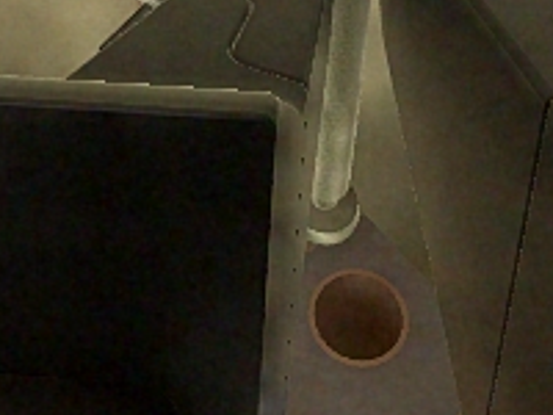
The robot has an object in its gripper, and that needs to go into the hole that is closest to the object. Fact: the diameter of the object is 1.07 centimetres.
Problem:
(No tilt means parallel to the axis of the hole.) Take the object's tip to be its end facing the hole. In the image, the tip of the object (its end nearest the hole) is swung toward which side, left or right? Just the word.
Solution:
left

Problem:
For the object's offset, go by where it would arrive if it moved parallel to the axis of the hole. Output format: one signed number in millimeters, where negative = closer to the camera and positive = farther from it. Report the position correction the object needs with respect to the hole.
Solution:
1.2

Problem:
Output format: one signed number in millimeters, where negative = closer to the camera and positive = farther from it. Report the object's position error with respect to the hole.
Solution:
-1.2

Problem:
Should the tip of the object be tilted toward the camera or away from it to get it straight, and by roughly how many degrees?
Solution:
Toward the camera, 7.2°

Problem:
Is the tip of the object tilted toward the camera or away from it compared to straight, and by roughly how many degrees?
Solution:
Away from the camera, 7.2°

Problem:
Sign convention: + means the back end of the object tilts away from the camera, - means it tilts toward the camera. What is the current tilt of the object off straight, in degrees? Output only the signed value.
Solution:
-7.2

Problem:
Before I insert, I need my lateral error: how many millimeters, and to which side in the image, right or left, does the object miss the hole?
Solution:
5.6 mm, left

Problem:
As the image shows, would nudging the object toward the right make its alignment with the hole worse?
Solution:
No
